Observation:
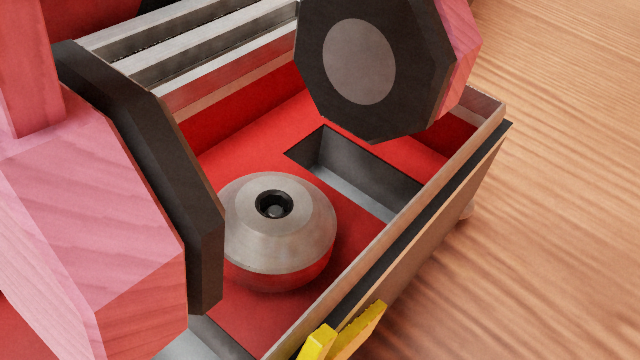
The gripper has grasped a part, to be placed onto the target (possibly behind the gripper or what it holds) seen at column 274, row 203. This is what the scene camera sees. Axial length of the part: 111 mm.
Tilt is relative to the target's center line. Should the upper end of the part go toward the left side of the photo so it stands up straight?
Yes
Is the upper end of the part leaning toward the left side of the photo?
No
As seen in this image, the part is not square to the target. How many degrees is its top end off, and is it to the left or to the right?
2 degrees, to the right
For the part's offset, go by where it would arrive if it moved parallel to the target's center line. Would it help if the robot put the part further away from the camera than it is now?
Yes
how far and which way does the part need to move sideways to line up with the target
3.3 mm right
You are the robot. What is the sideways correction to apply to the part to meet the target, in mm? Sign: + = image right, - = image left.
+3.3 mm
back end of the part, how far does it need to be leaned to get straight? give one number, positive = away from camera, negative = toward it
-4°
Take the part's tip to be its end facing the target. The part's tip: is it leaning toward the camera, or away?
toward
